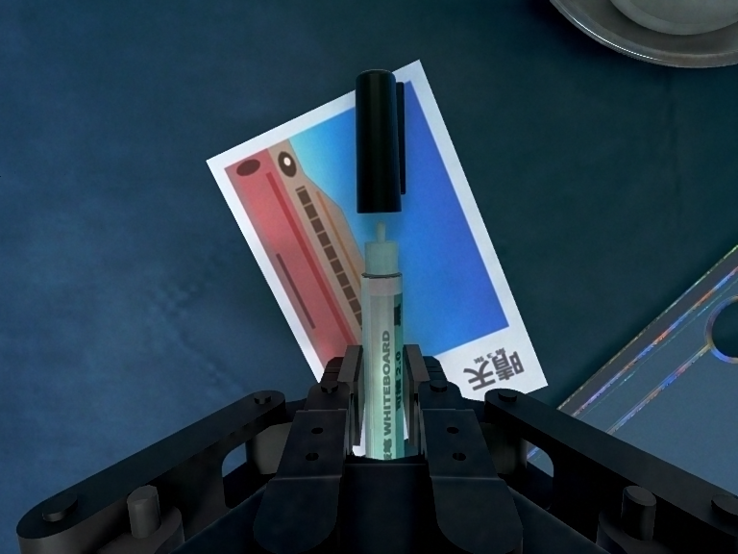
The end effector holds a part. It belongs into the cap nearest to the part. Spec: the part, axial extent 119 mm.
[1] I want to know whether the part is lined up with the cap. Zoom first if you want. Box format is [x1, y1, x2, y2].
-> [280, 190, 460, 370]
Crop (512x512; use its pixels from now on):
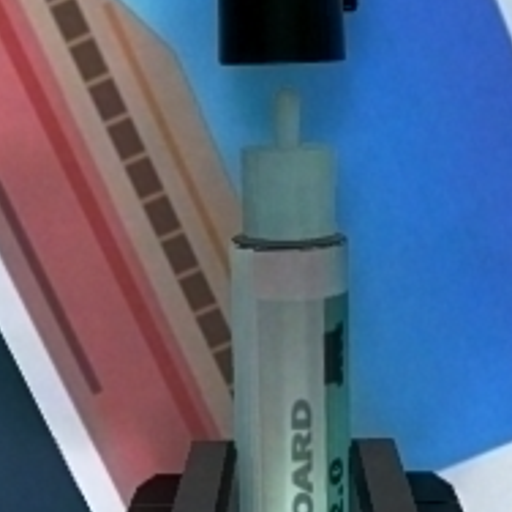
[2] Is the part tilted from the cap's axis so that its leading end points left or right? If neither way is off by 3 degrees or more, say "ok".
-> ok
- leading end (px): [286, 86]
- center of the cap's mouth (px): [282, 62]
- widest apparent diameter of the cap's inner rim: 108 px
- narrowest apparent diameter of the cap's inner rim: 3 px
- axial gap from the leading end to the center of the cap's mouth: 3 mm
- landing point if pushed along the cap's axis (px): [285, 62]
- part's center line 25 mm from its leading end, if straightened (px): [292, 275]
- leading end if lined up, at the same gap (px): [283, 87]
